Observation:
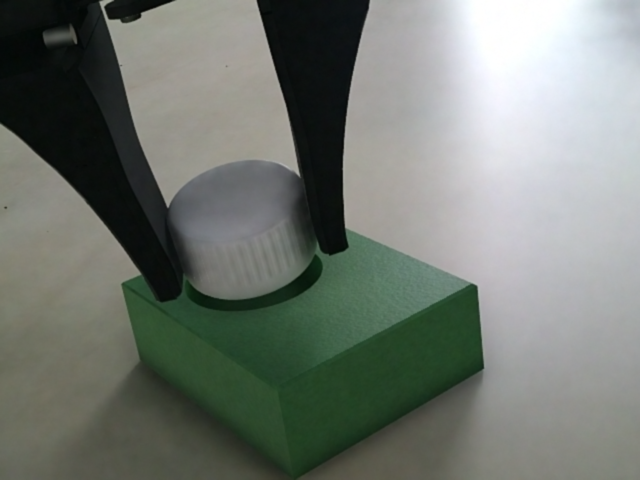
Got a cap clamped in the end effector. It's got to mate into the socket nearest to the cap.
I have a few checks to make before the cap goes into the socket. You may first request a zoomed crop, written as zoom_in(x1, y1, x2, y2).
zoom_in(90, 110, 390, 410)
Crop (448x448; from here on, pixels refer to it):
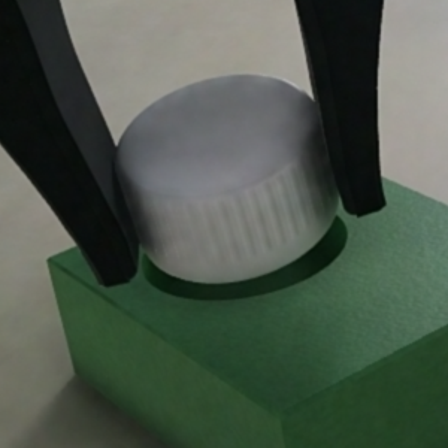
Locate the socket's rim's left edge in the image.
[141, 266]
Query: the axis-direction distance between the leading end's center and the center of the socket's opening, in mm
10 mm
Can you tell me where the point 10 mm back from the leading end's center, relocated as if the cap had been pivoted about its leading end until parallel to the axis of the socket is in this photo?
[230, 162]
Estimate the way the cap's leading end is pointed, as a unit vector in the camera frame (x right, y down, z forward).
[0.19, 0.76, 0.62]
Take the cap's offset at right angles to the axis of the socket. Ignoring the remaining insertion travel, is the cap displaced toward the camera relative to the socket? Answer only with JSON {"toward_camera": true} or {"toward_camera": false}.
{"toward_camera": true}
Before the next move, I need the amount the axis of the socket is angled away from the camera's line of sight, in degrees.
63.1°
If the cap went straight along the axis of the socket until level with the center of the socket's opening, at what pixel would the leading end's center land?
[249, 263]
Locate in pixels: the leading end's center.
[240, 214]
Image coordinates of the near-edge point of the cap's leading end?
[254, 279]
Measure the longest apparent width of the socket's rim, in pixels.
209 px
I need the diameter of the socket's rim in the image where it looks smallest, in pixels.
94 px
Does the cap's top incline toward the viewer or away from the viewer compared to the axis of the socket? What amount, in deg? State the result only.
toward, 12.5°
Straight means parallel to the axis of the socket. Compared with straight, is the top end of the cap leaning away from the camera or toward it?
Toward
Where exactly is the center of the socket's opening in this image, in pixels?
[244, 247]
